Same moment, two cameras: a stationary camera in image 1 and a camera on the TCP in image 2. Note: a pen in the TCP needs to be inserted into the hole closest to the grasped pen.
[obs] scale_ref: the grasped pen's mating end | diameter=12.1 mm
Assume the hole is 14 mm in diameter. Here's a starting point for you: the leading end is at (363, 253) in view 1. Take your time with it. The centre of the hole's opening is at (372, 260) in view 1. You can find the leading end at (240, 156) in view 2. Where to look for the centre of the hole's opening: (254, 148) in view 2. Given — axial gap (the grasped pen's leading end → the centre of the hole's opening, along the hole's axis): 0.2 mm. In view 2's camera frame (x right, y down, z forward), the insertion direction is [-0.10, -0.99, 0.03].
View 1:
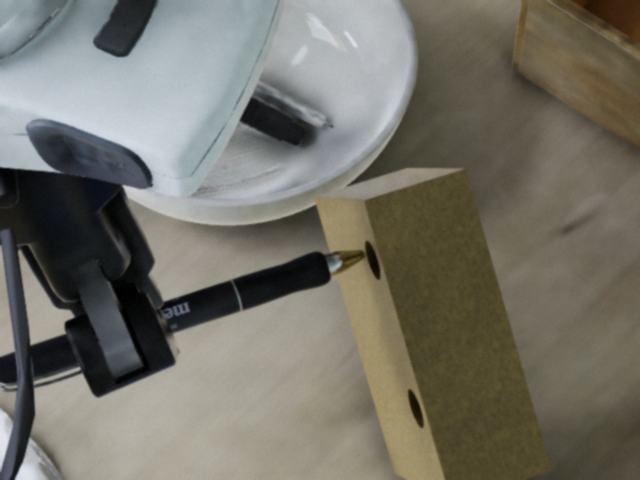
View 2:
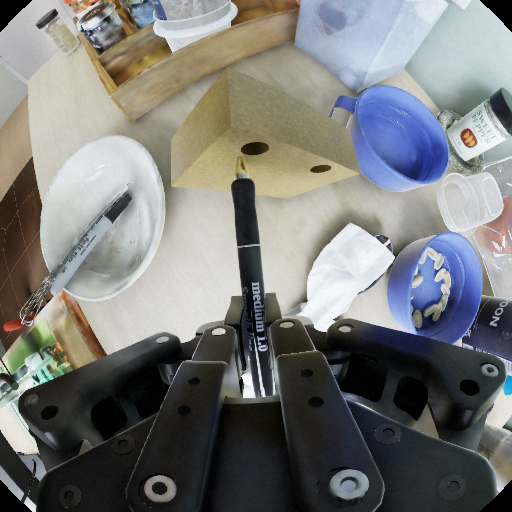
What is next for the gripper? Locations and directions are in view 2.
Move the pen 7.7 mm right and 6.7 mm toward the camera. Then guide it straight in.
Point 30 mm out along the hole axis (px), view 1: (289, 286)
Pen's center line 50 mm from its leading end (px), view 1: (226, 298)
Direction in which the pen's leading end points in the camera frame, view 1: [0.93, -0.30, 0.19]
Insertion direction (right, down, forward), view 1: [0.93, -0.29, 0.20]
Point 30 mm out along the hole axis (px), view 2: (261, 207)
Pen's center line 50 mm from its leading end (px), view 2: (249, 253)
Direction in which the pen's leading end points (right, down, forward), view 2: [-0.10, -1.00, 0.01]
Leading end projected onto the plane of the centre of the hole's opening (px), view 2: (240, 156)
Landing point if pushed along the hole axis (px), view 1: (364, 253)

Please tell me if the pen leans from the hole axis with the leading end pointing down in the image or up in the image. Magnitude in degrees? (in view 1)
Up, 1 deg
